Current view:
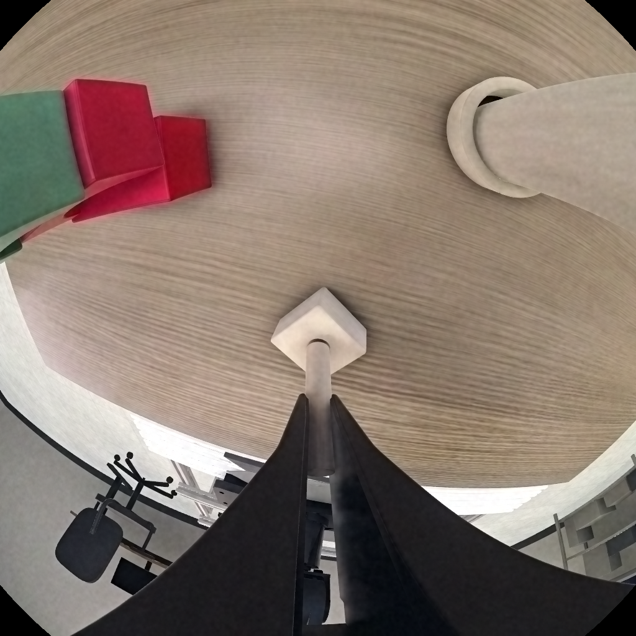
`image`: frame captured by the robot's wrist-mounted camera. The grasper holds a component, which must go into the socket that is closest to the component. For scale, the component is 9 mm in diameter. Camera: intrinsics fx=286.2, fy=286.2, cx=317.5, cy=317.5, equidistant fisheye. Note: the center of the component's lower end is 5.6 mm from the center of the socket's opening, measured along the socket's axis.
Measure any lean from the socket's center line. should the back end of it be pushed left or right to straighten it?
left
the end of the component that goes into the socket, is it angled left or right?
left
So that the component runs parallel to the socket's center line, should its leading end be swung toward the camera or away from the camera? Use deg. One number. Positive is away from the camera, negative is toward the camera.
8
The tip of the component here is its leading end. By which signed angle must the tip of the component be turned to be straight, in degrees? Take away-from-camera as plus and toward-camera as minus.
+8°
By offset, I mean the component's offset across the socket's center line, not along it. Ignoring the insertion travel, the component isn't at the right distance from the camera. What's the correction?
Move it farther from the camera.
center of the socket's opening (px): (318, 348)
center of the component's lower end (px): (317, 349)
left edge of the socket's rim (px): (307, 346)
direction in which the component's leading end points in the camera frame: [-0.01, -0.68, 0.73]
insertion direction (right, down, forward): [0.15, -0.54, 0.83]
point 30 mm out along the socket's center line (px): (305, 404)
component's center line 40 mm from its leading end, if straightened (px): (297, 434)
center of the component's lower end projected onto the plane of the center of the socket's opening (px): (319, 340)
